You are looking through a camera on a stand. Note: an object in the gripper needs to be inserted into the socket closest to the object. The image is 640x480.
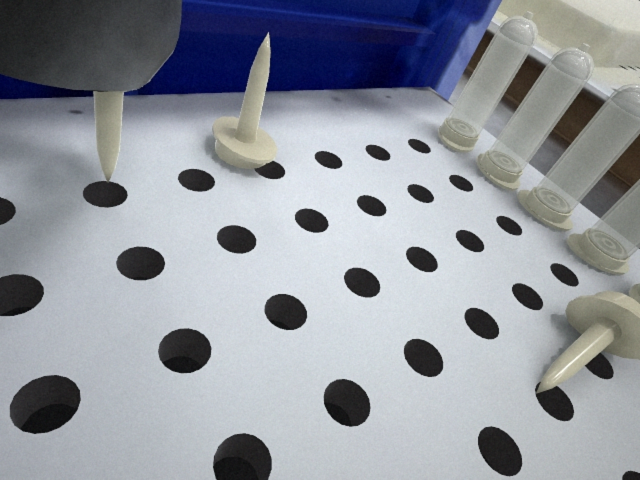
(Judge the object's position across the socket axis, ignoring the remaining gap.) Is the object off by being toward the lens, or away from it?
Away from the lens, 2.1 mm.
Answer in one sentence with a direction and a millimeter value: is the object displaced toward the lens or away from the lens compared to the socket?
It is displaced 2.1 mm away from the lens.
